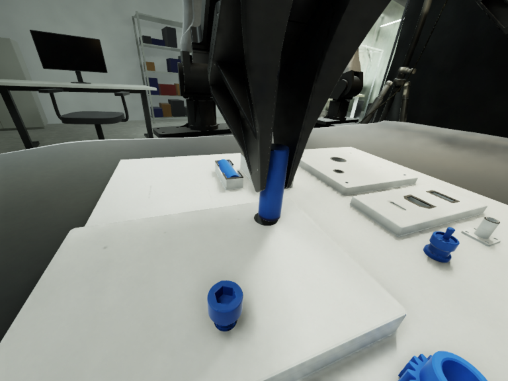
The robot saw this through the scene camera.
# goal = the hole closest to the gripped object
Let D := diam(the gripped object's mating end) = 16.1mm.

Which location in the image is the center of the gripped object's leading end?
(269, 215)
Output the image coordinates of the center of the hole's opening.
(265, 218)
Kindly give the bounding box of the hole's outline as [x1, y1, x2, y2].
[254, 211, 277, 225]
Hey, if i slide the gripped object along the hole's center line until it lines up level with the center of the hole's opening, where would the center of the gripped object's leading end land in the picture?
(269, 215)
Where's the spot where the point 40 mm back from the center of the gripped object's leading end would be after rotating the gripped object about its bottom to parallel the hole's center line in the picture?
(274, 162)
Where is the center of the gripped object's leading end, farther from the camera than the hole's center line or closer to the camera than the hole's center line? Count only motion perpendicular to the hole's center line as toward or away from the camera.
Farther
